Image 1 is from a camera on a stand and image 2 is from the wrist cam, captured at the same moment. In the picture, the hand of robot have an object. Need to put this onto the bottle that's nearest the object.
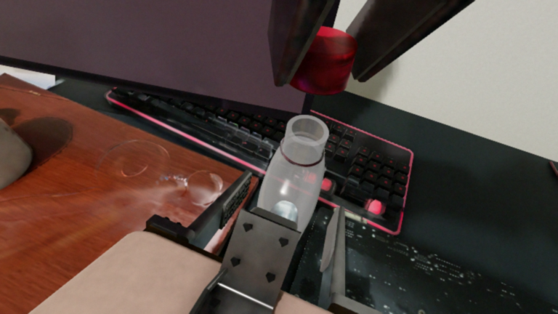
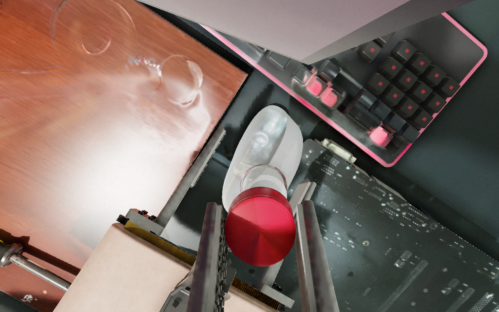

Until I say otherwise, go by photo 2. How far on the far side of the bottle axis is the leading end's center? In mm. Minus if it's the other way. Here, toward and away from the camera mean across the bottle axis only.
-1
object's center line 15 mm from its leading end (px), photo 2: (260, 230)
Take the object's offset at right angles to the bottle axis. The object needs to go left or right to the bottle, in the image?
Right
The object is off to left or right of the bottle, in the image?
Left
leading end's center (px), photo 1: (316, 77)
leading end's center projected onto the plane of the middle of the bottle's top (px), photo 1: (302, 128)
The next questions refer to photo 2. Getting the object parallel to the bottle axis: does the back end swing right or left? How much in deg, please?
right, 1.2 degrees
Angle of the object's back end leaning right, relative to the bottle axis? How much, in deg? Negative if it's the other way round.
-1.2
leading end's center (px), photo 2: (260, 219)
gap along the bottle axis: 35 mm
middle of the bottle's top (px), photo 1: (307, 129)
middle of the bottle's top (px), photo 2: (264, 196)
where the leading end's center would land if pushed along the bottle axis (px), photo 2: (259, 195)
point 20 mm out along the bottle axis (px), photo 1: (315, 102)
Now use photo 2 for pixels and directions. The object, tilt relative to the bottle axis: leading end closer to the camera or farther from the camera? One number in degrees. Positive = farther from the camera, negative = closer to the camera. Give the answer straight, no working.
4.8
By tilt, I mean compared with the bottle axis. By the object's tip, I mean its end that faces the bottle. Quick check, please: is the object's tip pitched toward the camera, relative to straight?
No
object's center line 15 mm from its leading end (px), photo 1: (322, 45)
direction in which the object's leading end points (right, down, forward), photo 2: [0.04, -0.13, 0.99]
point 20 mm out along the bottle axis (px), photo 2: (266, 209)
